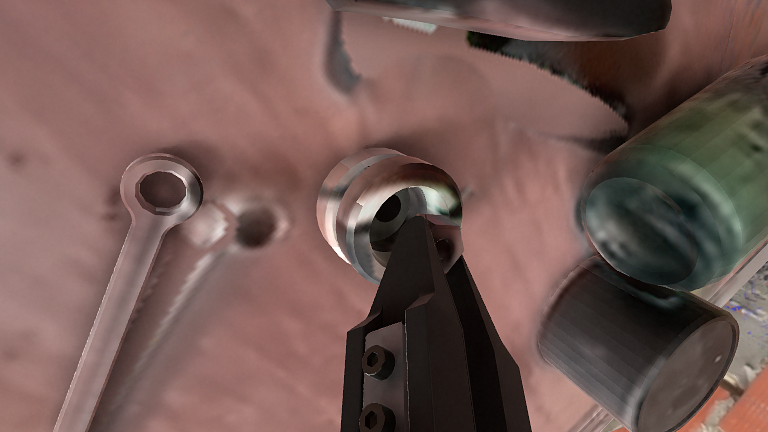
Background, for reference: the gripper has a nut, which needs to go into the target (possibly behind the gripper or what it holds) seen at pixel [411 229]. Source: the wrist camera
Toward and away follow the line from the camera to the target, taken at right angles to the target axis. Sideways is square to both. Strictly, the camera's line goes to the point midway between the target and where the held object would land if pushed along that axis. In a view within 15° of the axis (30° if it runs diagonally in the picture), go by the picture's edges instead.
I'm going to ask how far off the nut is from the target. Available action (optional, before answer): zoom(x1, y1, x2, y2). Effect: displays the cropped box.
zoom(330, 160, 480, 310)
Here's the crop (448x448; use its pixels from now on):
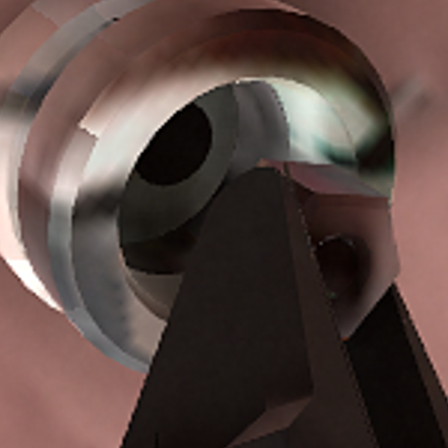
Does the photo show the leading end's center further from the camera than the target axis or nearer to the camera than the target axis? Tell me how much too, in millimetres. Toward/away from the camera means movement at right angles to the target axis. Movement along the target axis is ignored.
2 mm further
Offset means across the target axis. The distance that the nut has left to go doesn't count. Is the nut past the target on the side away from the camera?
Yes
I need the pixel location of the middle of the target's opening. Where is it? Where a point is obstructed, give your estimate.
(241, 208)
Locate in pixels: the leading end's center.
(274, 228)
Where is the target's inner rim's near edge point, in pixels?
(152, 140)
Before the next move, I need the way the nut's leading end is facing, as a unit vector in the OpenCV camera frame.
[-0.45, -0.34, 0.83]
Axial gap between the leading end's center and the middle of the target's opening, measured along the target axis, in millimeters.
3 mm
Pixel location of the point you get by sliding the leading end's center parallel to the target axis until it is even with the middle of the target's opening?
(257, 215)
